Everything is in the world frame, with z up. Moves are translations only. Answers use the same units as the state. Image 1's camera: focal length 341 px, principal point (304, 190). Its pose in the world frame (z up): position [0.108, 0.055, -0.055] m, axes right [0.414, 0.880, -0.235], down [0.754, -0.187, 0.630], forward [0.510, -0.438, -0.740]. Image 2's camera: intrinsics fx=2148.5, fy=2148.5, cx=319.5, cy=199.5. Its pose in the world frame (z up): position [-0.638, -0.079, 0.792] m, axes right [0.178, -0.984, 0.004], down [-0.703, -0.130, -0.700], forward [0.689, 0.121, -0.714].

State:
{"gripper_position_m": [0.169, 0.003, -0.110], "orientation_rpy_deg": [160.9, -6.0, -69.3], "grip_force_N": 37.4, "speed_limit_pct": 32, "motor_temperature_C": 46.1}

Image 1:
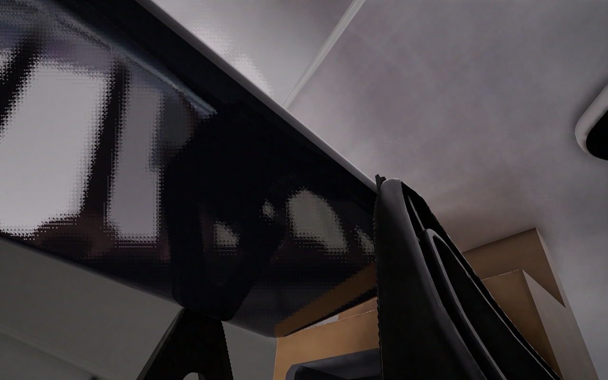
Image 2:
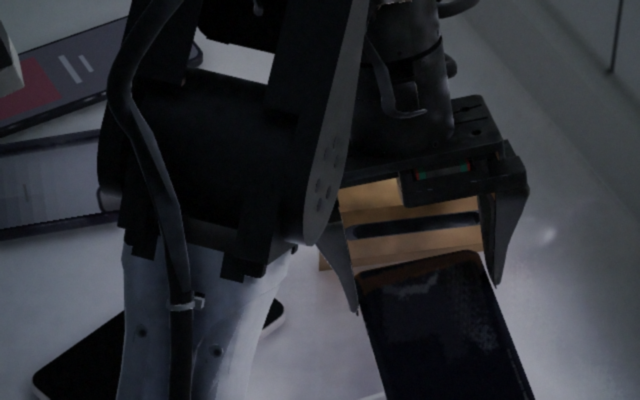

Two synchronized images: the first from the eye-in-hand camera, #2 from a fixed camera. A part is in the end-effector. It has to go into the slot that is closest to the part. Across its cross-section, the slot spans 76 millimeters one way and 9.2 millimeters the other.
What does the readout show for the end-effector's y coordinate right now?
0.003 m
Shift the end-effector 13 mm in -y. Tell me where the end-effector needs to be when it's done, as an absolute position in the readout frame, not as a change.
[0.169, -0.010, -0.110]
